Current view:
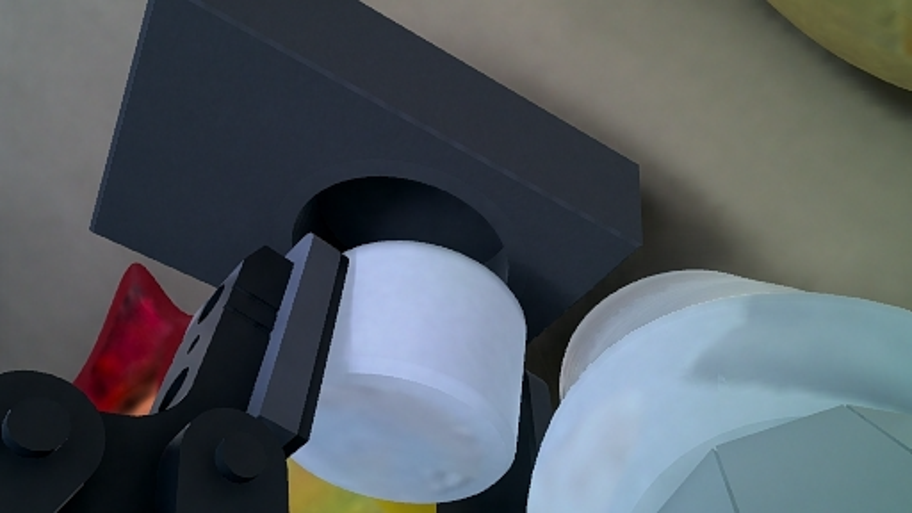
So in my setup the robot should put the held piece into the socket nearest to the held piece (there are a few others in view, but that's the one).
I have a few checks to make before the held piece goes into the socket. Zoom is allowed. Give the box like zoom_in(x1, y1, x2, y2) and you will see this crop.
zoom_in(220, 93, 640, 513)
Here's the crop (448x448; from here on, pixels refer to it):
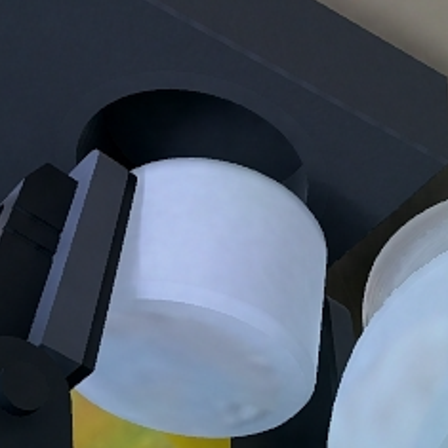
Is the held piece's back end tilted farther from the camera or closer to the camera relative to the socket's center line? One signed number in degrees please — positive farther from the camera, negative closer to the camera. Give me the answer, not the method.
0
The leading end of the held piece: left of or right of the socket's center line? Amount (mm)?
Right, 5.4 mm
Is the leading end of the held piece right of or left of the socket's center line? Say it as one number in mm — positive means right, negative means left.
5.4
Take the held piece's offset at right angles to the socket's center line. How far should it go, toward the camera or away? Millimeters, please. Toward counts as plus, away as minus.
+2.6 mm
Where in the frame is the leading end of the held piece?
[209, 239]
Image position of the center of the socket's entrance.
[190, 181]
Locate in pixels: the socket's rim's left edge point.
[75, 151]
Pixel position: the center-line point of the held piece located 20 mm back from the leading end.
[184, 345]
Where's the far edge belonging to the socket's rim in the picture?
[174, 250]
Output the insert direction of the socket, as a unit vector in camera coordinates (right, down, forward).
[0.14, -0.70, 0.70]
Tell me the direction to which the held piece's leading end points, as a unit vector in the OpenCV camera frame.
[0.14, -0.70, 0.70]
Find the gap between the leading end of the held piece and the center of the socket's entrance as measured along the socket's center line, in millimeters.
8.8 mm
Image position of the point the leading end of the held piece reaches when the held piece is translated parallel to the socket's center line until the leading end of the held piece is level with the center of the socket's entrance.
[219, 199]
